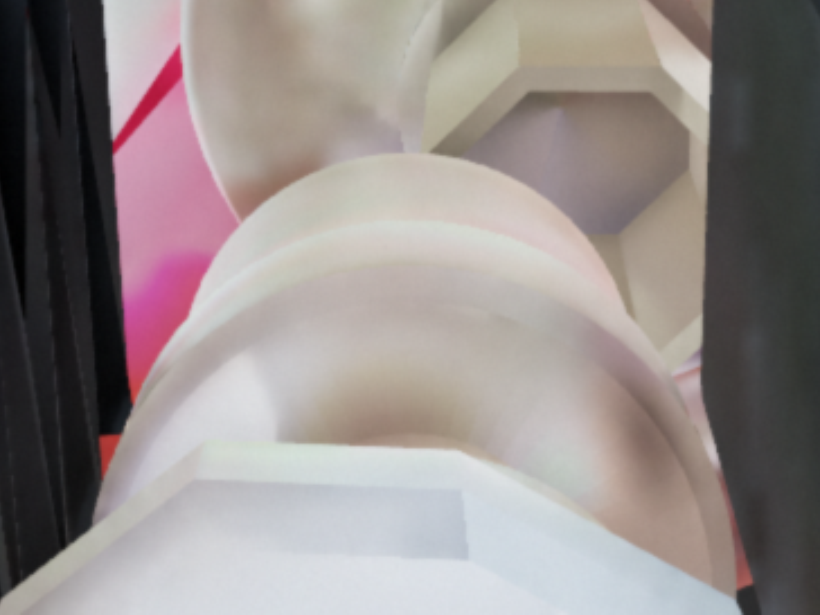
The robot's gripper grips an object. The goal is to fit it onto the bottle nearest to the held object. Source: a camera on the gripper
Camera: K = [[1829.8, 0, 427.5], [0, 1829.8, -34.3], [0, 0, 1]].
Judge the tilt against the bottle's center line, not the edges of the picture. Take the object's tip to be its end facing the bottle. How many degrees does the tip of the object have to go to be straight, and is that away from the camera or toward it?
8°, toward the camera
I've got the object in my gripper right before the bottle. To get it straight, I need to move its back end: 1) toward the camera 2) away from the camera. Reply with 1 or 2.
2
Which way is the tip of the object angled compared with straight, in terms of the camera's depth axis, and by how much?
Away from the camera, 8°
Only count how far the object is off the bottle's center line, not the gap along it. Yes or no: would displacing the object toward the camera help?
Yes
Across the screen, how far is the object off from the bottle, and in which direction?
9.8 mm to the left
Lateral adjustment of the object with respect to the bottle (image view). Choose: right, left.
Right
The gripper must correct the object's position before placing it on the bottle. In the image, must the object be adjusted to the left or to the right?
To the right
